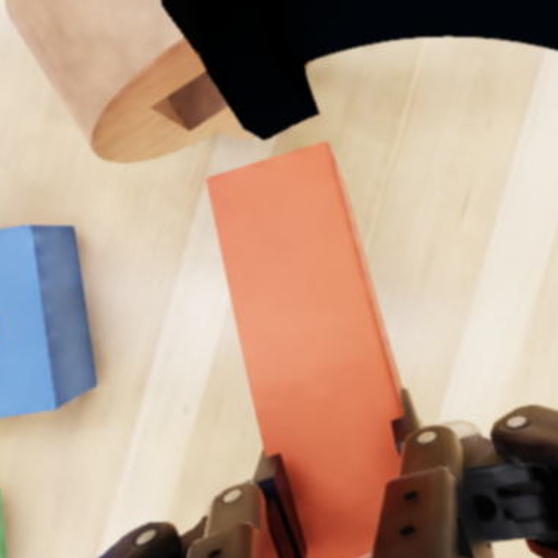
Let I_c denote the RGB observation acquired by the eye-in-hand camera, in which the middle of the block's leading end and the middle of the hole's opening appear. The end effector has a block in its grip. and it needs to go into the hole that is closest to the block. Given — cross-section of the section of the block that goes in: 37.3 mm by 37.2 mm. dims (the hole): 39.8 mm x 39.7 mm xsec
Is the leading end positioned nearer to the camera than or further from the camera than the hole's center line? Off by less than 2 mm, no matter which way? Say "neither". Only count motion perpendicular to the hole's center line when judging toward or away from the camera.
neither
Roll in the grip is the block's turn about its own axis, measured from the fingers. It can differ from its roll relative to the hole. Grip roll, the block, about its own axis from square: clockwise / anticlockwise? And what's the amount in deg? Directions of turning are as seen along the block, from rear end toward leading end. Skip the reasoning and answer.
0 deg
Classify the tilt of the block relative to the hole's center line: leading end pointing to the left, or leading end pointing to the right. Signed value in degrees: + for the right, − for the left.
17
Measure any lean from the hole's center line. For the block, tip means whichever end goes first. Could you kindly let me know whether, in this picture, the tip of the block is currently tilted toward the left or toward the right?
The tip is tilted toward the right.
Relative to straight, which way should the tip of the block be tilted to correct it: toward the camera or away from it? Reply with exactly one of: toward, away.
toward
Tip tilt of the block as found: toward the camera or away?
As found, the tip is tilted 14° away from the camera.
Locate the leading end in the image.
(280, 179)
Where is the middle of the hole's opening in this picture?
(224, 86)
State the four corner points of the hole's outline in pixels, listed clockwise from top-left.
(149, 107), (267, 30), (284, 69), (189, 131)
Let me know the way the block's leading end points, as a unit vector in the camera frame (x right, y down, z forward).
[-0.25, -0.93, 0.26]
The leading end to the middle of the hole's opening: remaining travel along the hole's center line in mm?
34.4 mm
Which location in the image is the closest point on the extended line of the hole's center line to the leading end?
(282, 178)
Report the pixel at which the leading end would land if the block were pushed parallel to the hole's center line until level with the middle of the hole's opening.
(222, 87)
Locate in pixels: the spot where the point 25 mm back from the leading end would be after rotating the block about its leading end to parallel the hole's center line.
(323, 246)
